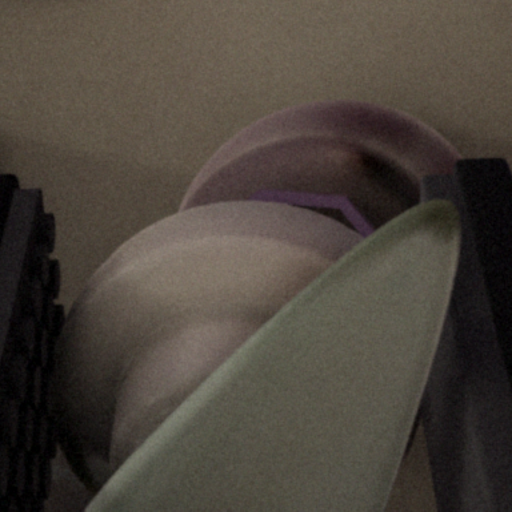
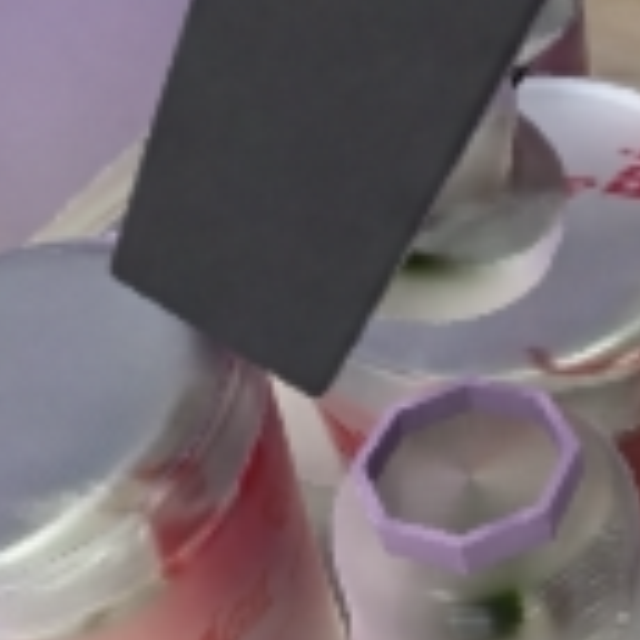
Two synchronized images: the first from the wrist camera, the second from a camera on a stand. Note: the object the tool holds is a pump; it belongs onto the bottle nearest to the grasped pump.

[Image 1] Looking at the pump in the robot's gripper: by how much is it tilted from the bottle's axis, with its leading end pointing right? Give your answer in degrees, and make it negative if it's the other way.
-5
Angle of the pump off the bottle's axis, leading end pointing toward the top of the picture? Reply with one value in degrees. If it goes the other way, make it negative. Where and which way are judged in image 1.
22
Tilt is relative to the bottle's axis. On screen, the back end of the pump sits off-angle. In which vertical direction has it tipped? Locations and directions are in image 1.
Down
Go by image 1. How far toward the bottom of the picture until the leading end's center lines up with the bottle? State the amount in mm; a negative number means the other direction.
0.2
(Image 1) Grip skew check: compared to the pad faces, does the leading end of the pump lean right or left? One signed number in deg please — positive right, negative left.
3
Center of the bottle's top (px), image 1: [292, 300]
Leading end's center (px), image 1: [249, 354]
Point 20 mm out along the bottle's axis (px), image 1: [272, 328]
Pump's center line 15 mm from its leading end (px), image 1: [240, 461]
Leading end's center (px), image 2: [396, 211]
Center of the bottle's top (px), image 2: [464, 454]
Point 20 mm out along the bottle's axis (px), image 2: [430, 327]
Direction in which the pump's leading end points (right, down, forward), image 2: [-0.13, 0.75, 0.65]
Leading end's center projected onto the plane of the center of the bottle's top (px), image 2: [462, 455]
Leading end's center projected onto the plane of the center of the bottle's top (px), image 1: [291, 299]
